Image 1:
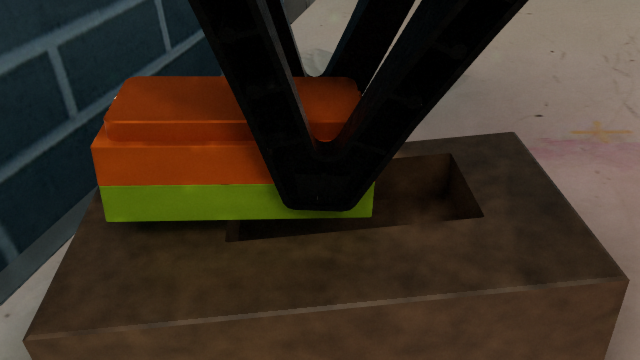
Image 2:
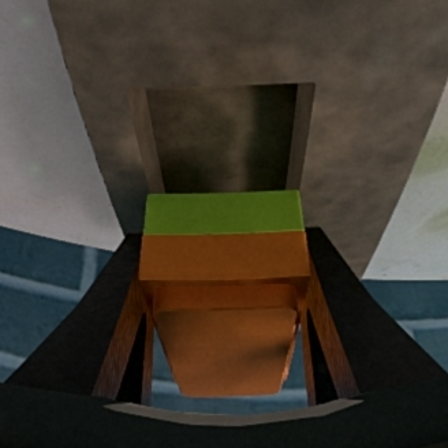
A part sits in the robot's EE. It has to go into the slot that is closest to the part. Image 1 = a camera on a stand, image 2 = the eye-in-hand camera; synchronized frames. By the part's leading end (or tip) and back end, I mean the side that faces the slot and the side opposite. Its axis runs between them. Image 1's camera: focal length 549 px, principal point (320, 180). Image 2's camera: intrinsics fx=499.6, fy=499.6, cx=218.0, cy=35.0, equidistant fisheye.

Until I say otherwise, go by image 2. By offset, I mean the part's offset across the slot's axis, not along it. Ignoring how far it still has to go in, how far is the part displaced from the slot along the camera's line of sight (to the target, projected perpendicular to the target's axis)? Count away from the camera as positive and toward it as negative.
+27.1 mm
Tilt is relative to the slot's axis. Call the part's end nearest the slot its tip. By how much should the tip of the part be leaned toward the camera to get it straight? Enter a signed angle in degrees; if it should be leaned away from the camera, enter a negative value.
5.9°
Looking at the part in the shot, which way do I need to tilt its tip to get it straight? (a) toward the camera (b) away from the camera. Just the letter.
a
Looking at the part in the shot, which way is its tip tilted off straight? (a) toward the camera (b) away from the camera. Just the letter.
b
